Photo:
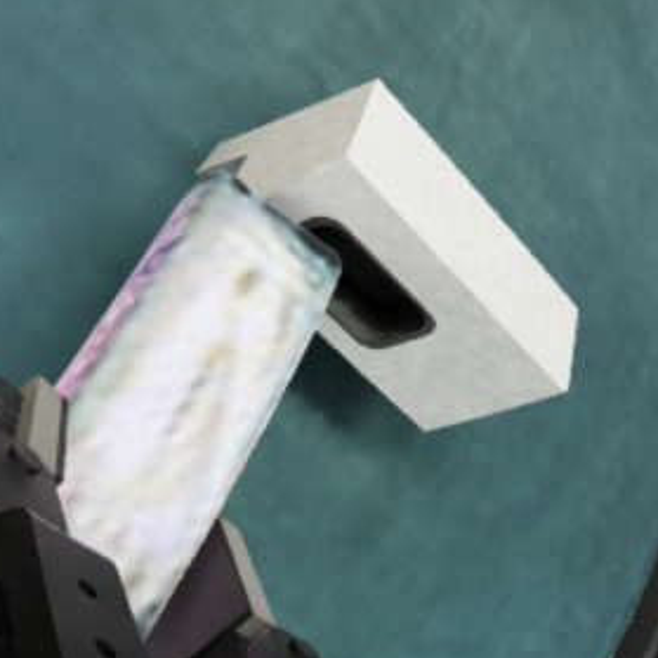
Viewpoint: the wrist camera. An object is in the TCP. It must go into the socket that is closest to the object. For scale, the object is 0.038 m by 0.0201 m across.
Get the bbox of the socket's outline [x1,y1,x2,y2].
[266, 218, 434, 347]
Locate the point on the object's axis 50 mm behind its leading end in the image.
(168, 395)
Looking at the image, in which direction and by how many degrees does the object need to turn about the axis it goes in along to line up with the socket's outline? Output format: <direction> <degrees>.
clockwise 13
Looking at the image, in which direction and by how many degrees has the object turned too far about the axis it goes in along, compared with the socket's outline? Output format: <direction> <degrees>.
counterclockwise 13
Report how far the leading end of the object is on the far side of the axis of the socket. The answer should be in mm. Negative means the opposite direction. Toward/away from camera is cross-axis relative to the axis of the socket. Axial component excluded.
-11.0
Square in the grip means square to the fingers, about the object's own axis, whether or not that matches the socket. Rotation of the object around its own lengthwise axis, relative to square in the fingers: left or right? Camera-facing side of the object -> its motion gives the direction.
Left
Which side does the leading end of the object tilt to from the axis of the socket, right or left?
Right
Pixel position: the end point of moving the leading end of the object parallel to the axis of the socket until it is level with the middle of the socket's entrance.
(268, 220)
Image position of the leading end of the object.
(266, 224)
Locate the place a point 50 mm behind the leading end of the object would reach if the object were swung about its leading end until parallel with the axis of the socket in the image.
(177, 395)
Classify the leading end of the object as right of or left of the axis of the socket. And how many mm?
Left, 24.0 mm
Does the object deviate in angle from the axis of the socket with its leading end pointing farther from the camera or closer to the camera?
Closer
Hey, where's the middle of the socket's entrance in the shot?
(351, 287)
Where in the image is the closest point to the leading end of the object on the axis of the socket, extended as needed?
(349, 291)
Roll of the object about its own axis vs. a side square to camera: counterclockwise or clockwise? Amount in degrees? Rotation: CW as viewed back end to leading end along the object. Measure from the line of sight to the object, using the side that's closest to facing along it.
Clockwise, 13°
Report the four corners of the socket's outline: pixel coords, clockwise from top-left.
(266, 248), (331, 218), (434, 324), (367, 347)
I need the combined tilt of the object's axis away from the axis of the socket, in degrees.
3°
